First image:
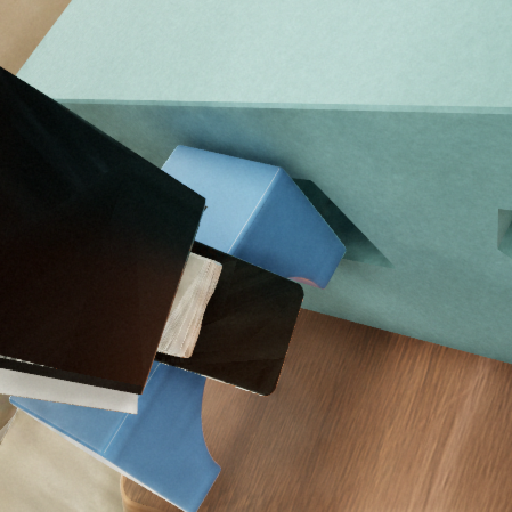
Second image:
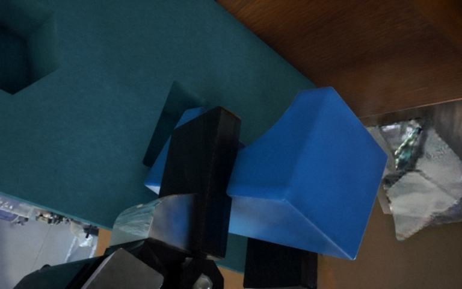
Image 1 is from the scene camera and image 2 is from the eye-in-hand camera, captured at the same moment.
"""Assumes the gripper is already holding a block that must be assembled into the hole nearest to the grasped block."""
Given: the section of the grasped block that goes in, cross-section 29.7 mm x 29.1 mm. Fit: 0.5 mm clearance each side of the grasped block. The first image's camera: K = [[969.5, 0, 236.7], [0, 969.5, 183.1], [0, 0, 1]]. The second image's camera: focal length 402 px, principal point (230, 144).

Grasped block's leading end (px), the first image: (263, 195)
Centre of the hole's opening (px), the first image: (305, 218)
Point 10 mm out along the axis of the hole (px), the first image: (281, 258)
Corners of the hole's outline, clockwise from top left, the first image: (215, 169), (312, 180), (397, 269), (299, 250)
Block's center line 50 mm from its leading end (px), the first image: (132, 411)
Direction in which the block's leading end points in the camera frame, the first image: [0.50, -0.80, 0.32]
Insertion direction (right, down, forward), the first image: [0.50, -0.80, 0.32]
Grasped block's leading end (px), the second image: (195, 168)
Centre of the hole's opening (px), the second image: (193, 139)
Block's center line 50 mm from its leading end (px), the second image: (309, 171)
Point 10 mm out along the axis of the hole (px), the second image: (210, 138)
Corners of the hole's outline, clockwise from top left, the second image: (174, 79), (236, 119), (211, 195), (141, 163)
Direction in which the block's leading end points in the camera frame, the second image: [-0.63, 0.03, 0.77]
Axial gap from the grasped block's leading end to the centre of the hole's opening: 1.4 mm
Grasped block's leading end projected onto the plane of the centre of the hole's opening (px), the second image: (192, 168)
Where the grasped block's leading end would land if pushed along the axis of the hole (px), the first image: (266, 190)

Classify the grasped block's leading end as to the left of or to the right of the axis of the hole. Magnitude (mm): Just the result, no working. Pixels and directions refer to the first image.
Left, 9.8 mm

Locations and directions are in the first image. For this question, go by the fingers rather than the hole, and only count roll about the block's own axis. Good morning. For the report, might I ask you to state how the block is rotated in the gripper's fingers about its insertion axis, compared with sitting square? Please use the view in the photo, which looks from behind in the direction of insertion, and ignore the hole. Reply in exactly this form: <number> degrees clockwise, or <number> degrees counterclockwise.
11 degrees clockwise

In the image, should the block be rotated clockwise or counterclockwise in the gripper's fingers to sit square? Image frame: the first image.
counterclockwise

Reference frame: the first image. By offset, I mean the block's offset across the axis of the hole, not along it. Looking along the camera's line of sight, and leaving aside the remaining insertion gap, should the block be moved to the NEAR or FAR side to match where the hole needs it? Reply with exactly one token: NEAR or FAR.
FAR

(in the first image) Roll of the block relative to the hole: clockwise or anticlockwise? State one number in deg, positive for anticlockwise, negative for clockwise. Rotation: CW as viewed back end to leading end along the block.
-10

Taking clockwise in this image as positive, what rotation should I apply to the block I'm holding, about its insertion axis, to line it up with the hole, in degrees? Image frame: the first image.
-10°

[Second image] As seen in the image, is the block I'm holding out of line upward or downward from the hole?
downward

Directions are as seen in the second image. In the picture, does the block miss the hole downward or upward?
It misses downward in the picture.

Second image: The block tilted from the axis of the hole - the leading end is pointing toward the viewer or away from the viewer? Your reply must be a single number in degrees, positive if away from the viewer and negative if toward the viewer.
0

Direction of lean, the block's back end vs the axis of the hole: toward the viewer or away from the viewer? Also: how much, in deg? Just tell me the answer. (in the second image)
0°
